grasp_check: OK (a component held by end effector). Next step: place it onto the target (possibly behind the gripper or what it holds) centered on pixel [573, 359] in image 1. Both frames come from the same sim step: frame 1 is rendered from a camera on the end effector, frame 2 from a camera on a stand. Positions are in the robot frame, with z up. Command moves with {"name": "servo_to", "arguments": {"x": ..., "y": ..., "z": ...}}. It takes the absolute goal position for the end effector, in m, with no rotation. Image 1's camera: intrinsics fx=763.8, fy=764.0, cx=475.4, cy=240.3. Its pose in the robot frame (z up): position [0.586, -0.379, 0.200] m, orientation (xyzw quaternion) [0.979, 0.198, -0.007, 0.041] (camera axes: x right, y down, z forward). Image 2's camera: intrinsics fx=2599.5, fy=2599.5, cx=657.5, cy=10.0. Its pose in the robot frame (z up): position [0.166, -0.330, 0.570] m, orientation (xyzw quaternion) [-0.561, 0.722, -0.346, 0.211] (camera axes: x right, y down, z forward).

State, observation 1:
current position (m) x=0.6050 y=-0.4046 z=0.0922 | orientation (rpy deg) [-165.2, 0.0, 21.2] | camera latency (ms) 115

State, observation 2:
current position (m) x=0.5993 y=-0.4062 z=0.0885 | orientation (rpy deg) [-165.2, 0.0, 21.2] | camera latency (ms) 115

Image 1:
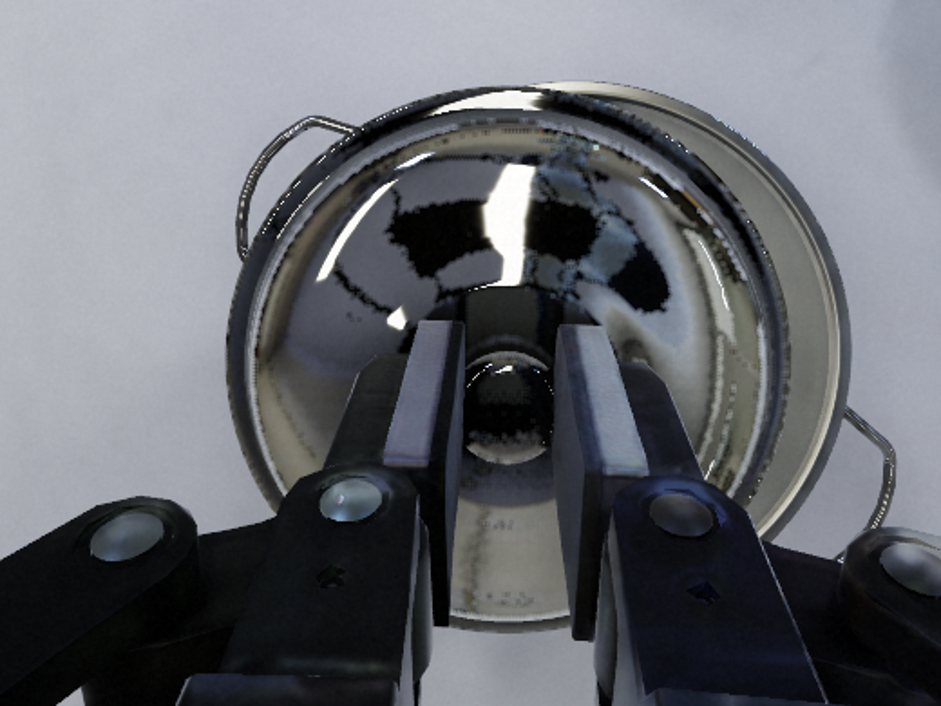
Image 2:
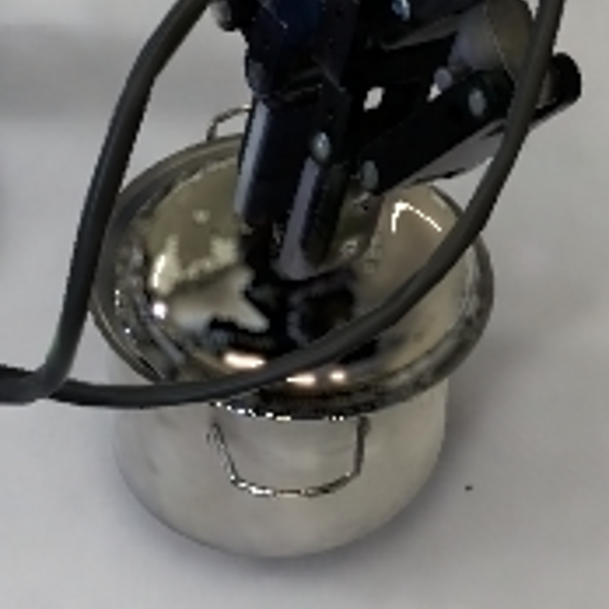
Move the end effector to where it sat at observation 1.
{"name": "servo_to", "arguments": {"x": 0.6050, "y": -0.4046, "z": 0.0922}}

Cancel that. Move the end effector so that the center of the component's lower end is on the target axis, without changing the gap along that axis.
{"name": "servo_to", "arguments": {"x": 0.6097, "y": -0.4004, "z": 0.0885}}
